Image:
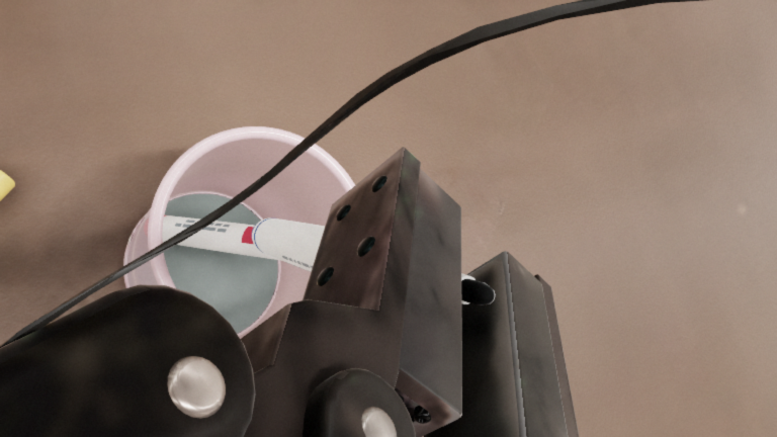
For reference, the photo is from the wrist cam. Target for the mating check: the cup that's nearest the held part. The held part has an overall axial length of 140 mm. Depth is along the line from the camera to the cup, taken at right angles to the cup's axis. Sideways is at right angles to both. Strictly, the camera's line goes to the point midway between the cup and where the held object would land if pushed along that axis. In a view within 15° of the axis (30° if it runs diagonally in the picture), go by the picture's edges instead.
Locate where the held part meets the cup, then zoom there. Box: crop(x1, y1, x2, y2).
crop(50, 7, 480, 437)
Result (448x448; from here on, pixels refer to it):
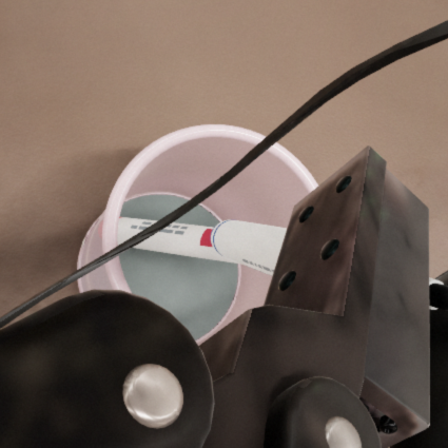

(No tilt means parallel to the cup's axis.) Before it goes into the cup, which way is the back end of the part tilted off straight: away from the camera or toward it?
The back end is tilted 9.5° toward the camera.

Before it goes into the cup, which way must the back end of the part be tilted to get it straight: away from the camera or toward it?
The back end must be tilted 9.5° away from the camera.

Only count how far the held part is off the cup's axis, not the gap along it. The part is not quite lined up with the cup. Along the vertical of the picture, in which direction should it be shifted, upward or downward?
Downward

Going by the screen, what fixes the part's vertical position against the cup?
Bring it lower

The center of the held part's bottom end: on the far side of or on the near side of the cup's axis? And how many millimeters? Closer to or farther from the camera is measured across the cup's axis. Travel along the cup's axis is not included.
2.7 mm to the near side

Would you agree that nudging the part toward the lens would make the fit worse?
Yes

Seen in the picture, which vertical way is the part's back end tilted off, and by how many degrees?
Down, 10.5°

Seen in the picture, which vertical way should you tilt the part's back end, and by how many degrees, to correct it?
Up, 10.5°

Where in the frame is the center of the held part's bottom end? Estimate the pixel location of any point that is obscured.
x=225, y=237

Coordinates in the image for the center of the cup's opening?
x=232, y=239

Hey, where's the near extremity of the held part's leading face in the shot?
x=211, y=243

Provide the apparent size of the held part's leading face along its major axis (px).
32

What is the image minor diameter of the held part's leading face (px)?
31

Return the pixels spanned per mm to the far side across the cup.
2.6

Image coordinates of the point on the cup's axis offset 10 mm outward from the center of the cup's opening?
x=242, y=234

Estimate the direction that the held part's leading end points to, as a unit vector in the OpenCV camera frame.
[-0.45, -0.05, 0.89]

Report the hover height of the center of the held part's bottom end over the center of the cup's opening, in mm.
1.4

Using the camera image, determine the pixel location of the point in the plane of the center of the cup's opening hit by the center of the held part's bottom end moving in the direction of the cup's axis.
x=224, y=237

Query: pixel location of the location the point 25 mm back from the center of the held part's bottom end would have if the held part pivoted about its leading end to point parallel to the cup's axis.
x=250, y=224
